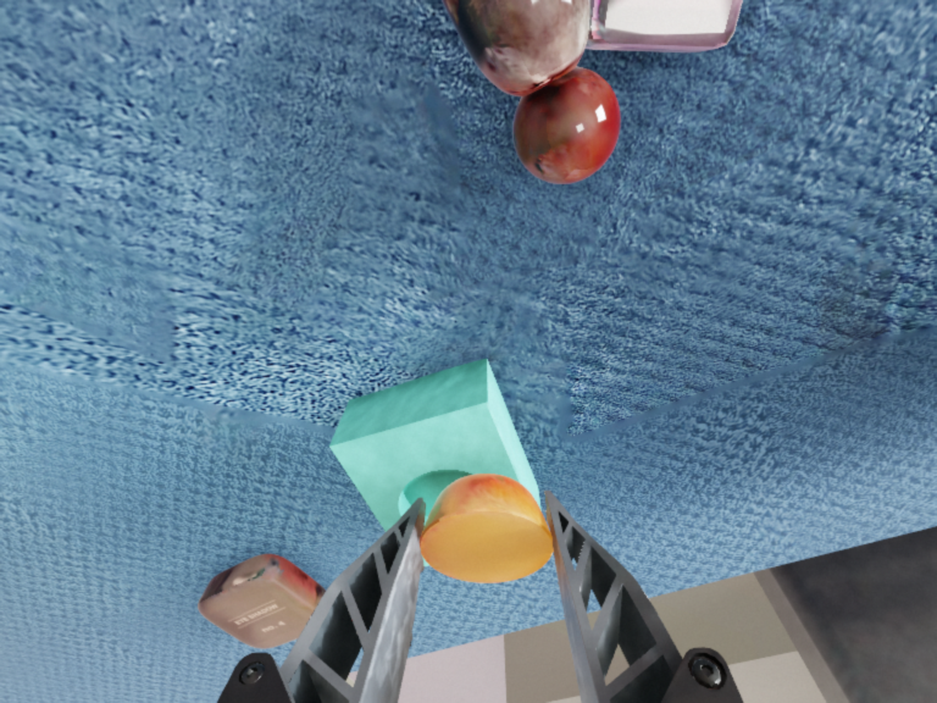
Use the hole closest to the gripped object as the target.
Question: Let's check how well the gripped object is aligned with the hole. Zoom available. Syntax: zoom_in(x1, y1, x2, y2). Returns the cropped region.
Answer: zoom_in(370, 320, 690, 640)
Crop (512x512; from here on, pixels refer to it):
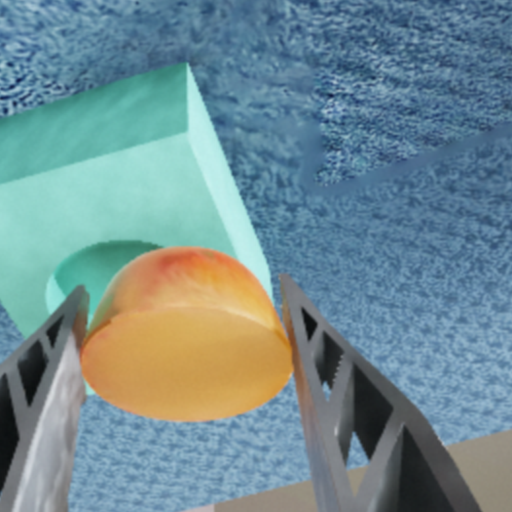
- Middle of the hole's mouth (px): (128, 301)
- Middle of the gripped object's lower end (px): (185, 291)
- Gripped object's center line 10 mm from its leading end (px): (185, 336)
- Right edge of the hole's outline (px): (210, 305)
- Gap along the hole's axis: 0.0135 m
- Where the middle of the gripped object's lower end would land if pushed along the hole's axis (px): (184, 243)
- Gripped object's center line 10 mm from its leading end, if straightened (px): (185, 332)
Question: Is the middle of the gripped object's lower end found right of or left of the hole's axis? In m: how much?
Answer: 0.0123 m right
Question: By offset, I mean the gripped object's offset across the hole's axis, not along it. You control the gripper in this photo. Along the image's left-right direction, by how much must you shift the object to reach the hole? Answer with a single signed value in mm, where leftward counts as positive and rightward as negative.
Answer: +12.3 mm
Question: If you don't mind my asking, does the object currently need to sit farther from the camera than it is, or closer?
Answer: farther
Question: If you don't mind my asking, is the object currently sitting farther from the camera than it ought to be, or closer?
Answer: closer
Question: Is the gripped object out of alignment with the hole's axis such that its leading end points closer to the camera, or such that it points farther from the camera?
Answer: Closer
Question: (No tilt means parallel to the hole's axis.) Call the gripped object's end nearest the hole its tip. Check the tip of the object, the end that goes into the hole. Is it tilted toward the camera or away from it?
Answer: Toward the camera
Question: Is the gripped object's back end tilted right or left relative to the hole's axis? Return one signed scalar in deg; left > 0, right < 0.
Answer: -0.4
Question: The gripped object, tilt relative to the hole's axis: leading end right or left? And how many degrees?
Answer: 0.4 degrees left
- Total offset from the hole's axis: 0.0224 m
